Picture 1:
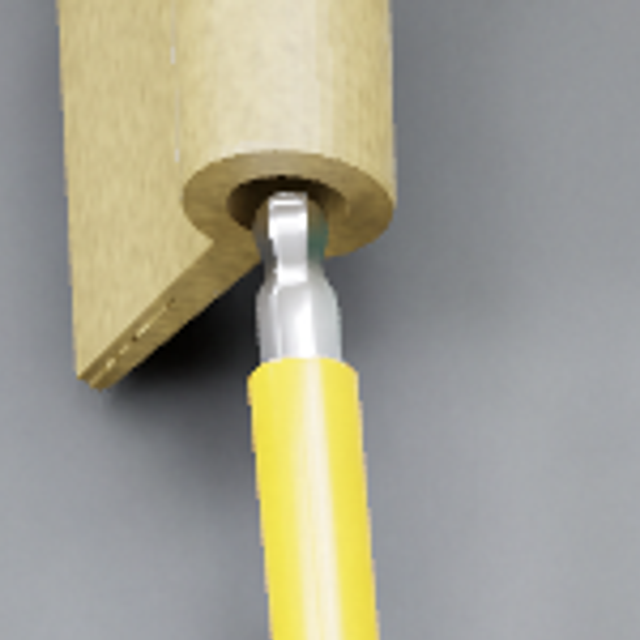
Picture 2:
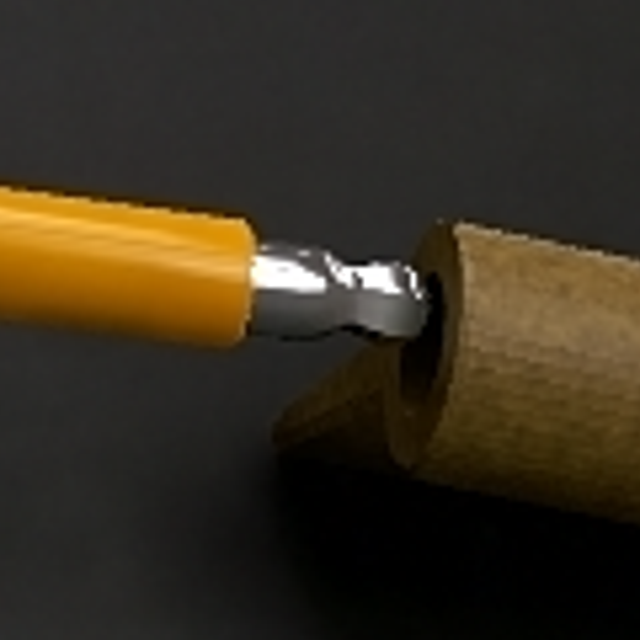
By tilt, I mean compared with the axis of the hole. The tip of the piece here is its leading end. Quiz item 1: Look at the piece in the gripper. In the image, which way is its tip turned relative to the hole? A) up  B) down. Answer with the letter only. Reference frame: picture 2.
A

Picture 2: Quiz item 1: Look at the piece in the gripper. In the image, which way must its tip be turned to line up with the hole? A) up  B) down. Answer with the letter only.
B

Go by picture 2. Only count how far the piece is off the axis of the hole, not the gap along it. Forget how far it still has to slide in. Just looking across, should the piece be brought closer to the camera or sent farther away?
farther away

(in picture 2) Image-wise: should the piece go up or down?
Down
